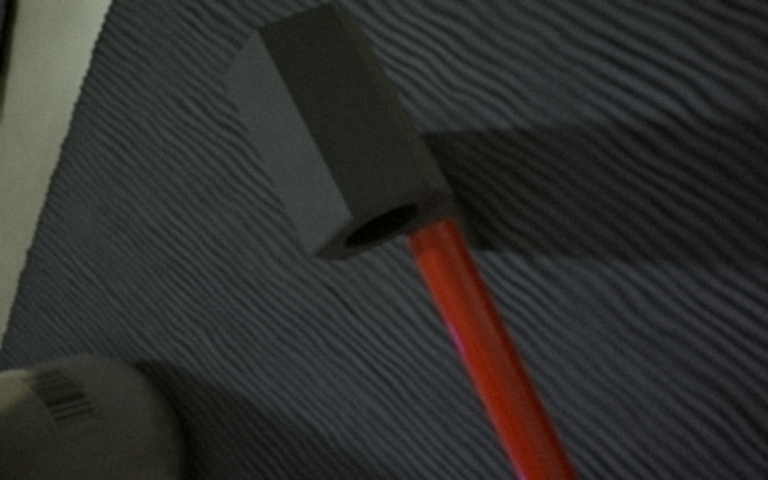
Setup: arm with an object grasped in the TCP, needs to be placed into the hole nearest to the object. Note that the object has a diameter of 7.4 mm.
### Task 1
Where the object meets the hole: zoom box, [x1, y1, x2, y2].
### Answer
[260, 110, 520, 370]
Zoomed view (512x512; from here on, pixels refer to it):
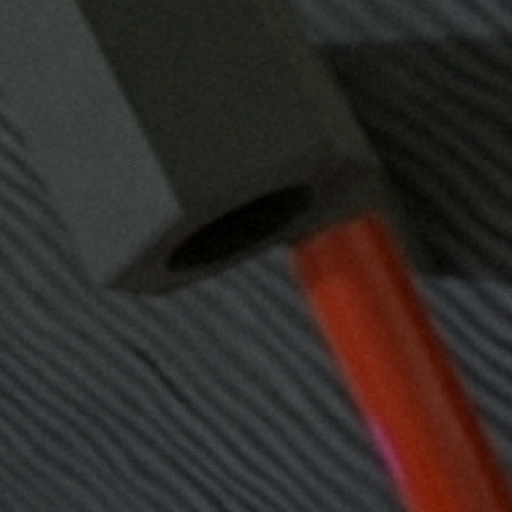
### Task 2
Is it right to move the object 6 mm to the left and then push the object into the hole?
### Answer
Not yet. Swing the object's tail end 2° to the right and 4° nearer to the camera, pivoting on its leading end. Then make that move, and guide it straight in.
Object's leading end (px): x=335, y=235
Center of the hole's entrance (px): x=243, y=228
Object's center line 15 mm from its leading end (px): x=424, y=422
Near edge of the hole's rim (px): x=230, y=209
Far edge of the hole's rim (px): x=254, y=245
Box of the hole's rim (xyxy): [164, 183, 319, 271]
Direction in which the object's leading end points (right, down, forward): [-0.42, -0.89, 0.16]
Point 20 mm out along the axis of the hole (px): x=368, y=469
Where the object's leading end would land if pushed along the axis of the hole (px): x=311, y=191
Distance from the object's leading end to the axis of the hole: 6 mm
